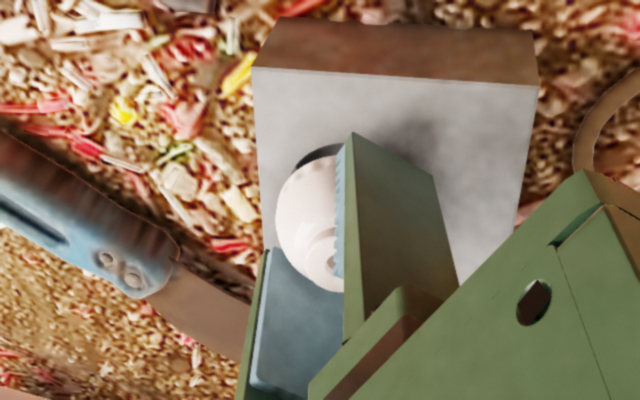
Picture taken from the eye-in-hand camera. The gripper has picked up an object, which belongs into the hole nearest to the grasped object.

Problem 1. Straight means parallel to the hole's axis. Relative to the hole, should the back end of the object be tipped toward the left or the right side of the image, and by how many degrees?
Toward the left side, 7 degrees
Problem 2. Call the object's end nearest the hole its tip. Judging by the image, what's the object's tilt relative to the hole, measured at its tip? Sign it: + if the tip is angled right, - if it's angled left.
-7°
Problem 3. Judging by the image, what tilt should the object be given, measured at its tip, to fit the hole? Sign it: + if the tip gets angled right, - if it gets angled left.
7°
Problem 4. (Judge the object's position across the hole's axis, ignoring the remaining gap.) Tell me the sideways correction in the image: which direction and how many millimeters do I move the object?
Right, 2 mm
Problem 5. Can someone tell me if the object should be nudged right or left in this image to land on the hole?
It should be nudged right.
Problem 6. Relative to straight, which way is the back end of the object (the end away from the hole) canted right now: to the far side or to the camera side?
Camera side
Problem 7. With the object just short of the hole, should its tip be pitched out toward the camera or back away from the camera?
Out toward the camera
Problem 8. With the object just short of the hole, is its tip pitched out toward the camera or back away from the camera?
Back away from the camera
